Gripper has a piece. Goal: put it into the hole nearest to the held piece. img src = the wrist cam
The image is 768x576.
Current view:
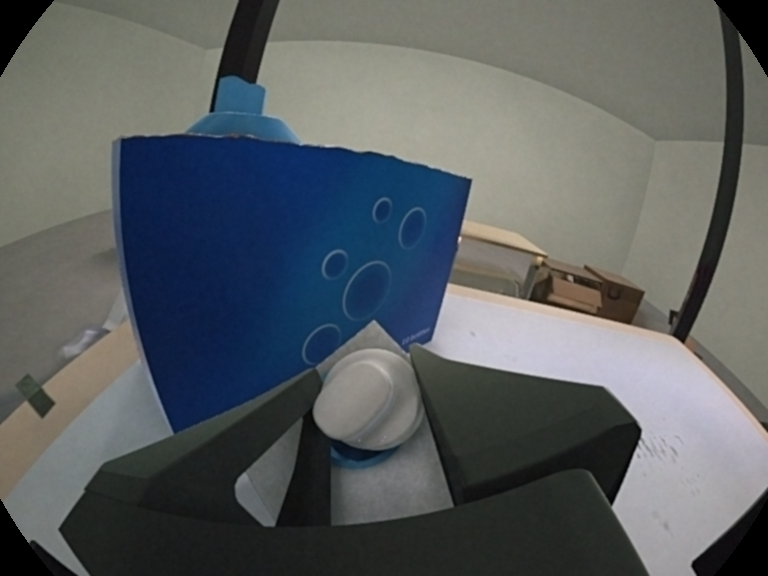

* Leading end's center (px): [377, 403]
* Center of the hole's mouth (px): [353, 413]
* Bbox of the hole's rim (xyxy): [309, 368, 402, 461]
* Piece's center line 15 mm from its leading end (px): [367, 395]
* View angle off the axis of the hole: 19°
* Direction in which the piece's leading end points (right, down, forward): [0.19, 0.52, 0.83]
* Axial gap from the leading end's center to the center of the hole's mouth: 1 mm
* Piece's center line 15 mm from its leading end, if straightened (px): [367, 394]
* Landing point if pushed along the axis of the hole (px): [378, 404]

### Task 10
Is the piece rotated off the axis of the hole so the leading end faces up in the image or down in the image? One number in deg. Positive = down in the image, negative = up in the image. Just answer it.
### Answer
-2

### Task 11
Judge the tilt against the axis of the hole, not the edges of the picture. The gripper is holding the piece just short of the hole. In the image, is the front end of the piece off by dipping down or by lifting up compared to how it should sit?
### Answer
up

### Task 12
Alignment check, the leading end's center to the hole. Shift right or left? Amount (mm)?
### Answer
Left, 9 mm

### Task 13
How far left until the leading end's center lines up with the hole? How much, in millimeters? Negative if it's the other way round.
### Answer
9

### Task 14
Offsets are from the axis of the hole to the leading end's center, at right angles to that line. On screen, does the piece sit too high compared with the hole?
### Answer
Yes
